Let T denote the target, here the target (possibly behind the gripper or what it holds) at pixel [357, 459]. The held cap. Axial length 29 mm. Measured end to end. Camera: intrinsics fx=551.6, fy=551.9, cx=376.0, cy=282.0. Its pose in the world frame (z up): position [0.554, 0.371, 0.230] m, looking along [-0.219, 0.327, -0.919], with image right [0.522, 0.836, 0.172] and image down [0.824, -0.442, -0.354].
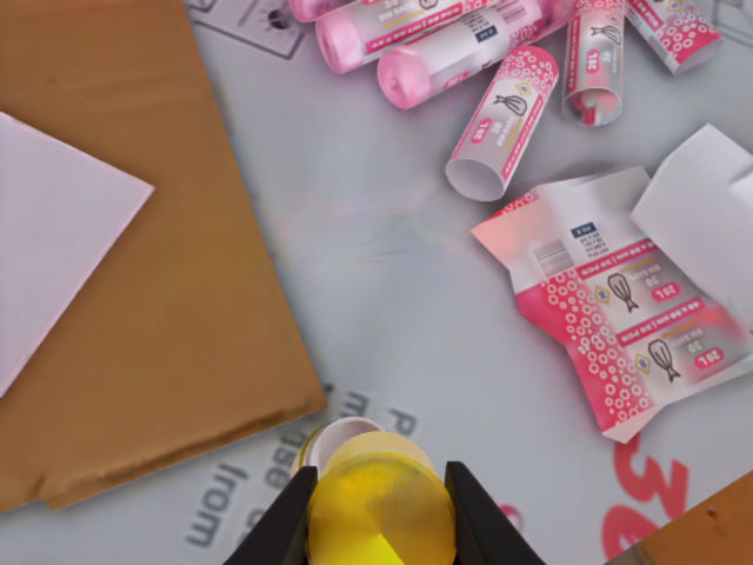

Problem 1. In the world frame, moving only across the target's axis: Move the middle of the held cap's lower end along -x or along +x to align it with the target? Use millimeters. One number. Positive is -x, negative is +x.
8.0

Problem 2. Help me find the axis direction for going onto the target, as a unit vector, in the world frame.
[0.00, 0.00, -1.00]

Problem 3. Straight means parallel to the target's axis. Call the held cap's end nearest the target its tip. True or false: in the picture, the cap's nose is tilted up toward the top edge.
True

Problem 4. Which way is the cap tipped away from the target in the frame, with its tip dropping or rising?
rising

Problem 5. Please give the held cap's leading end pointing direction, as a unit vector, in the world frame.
[-0.10, 0.26, -0.96]

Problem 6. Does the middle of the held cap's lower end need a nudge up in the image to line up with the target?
Yes

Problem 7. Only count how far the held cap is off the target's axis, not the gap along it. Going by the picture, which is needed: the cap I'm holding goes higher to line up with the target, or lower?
higher

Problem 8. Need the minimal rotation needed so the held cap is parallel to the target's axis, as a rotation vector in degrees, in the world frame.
[-15, -6, 0]

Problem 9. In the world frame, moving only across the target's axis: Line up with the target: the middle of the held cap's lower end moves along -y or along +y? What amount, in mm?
+y, 0.6 mm

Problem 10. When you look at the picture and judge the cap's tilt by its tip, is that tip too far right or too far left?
The tip is too far right.

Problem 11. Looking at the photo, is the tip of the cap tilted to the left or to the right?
To the right.
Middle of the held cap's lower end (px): (379, 492)
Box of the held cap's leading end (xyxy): [319, 431, 438, 555]
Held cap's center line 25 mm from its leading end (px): (380, 526)
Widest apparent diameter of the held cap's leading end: 124 px
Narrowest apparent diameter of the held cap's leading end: 118 px
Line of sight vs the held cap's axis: 13 degrees
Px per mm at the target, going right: 4.3
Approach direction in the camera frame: [-0.17, 0.35, 0.92]
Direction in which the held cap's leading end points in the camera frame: [0.00, 0.14, 0.99]

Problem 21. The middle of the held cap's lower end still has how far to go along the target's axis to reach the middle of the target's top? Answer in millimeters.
Can't tell exactly from nearly end-on: about 0 to 13 mm. A side view would help.
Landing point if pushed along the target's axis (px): (373, 492)
